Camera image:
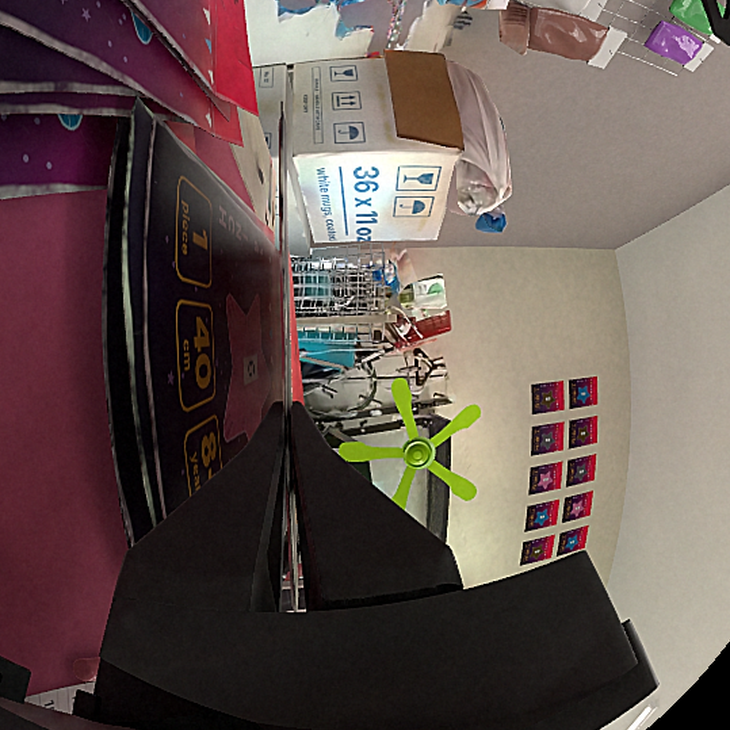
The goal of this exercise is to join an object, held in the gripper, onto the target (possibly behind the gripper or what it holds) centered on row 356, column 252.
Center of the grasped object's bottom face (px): [286, 355]
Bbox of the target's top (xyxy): [164, 116, 288, 612]
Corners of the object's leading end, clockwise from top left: [277, 101], [285, 246], [290, 447], [291, 616]
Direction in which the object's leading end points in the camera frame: [-1.00, 0.02, -0.03]
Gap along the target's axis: 0.022 m
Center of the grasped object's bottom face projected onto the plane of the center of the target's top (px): [248, 356]

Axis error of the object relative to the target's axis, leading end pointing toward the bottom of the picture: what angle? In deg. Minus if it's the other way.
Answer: 0

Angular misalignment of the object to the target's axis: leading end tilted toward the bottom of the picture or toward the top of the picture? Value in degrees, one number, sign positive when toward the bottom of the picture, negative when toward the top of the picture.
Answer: 0

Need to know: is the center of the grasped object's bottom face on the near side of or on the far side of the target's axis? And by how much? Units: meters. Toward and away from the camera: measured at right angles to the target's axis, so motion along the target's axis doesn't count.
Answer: Hard to tell from this view: probably between 0.019 m to the near side and 0.005 m to the near side. A closer look or another angle would help.

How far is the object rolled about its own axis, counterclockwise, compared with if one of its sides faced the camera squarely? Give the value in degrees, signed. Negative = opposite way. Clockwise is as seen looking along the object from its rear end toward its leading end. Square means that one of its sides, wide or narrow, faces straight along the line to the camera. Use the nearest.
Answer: +3

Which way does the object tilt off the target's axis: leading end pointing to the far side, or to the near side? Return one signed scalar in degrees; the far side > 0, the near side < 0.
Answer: -8

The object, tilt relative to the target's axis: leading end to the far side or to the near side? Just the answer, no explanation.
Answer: Near side
